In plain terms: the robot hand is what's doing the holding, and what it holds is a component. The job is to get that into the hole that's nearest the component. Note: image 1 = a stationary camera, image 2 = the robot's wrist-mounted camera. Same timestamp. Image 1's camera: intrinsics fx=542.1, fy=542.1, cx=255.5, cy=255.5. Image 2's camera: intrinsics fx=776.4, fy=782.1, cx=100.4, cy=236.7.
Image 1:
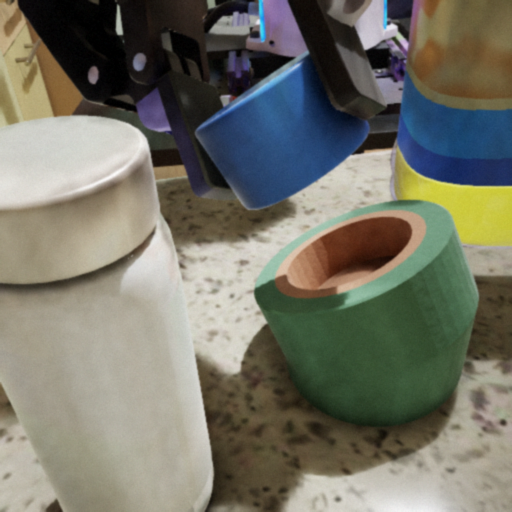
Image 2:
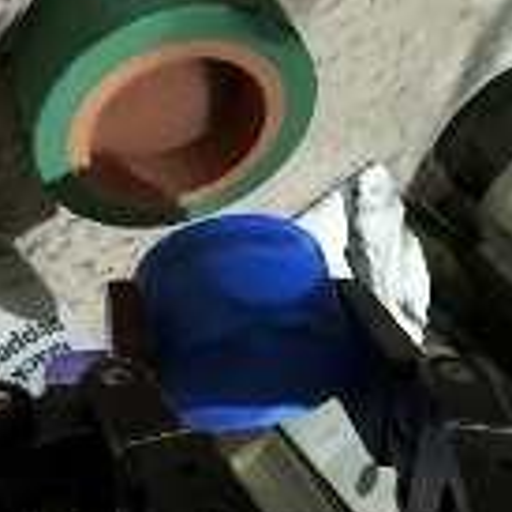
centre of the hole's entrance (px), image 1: (347, 250)
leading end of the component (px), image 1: (306, 169)
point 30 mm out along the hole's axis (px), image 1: (310, 168)
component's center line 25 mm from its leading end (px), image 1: (258, 92)
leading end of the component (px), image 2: (226, 273)
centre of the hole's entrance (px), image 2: (177, 134)
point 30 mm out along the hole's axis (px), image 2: (216, 232)
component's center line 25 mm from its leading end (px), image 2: (247, 377)
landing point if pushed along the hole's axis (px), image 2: (185, 164)
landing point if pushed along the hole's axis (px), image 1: (349, 265)

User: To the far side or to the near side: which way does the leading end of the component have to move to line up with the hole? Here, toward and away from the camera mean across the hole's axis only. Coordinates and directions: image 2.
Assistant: near side

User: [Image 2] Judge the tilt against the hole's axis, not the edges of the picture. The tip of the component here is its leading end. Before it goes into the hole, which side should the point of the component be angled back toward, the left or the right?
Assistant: It should be angled back toward the left.

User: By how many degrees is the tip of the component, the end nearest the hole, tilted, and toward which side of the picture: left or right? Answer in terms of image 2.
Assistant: 8° to the right

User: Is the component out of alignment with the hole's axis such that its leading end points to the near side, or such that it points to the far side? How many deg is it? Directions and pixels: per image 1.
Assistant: near side, 2°

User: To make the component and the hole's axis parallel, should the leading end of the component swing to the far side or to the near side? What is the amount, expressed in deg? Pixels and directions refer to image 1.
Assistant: far side, 2°
